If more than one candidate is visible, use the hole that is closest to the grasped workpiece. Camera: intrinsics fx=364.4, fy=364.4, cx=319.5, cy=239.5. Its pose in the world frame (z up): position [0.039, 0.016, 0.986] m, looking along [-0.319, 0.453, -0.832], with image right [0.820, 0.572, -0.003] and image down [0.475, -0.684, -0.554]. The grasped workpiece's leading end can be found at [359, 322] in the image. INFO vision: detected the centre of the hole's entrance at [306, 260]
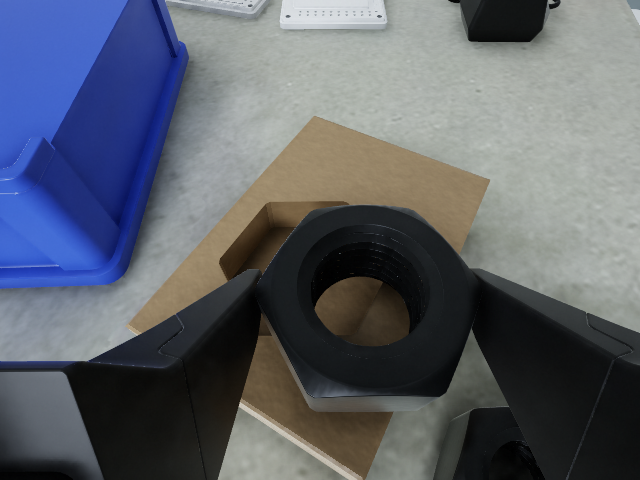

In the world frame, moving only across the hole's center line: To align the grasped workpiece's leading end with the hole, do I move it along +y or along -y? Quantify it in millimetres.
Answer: 10 mm +y
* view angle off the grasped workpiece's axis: 20.0°
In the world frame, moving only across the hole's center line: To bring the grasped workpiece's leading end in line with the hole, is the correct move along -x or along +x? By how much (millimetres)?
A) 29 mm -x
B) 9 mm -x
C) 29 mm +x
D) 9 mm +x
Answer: A
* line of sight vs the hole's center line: 30.5°
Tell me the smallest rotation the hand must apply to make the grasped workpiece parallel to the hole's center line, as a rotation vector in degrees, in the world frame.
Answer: [-1, -1, 0]
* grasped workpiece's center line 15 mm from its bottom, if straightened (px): [364, 304]
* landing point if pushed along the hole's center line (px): [359, 324]
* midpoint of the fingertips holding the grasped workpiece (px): [356, 285]
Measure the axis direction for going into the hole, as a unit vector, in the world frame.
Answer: [0.00, 0.00, -1.00]
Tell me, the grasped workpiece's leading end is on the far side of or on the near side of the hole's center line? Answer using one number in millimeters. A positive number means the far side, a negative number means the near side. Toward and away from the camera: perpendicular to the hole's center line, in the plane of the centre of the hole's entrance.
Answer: -23
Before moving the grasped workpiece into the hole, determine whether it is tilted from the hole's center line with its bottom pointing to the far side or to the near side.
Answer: far side
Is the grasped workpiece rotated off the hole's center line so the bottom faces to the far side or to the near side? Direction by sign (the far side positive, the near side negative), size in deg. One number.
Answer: 1.7
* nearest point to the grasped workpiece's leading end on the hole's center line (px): [305, 258]
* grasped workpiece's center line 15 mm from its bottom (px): [364, 305]
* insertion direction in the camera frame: [0.00, 0.55, 0.83]
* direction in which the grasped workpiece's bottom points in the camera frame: [0.00, 0.53, 0.85]
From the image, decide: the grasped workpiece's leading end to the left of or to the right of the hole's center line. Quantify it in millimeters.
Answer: 20 mm right
